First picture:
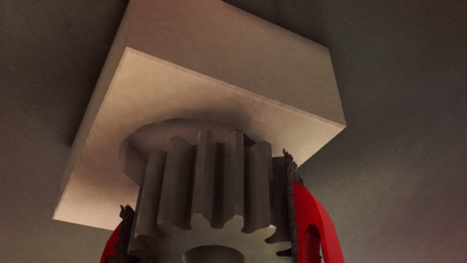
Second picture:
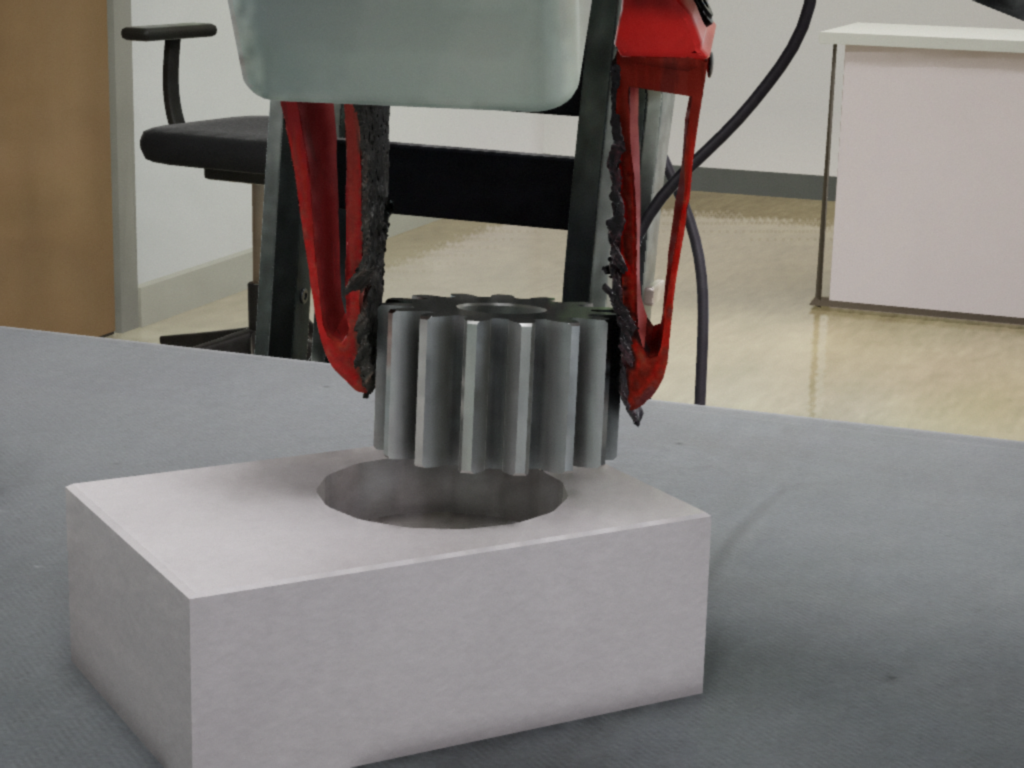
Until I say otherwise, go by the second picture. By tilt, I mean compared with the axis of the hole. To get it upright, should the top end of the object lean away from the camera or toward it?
toward

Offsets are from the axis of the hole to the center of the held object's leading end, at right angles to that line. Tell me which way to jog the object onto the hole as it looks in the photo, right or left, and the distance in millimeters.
Left, 9.1 millimeters

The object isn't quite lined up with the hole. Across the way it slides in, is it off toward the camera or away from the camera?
toward

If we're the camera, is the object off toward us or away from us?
toward us

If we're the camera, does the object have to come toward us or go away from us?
away from us
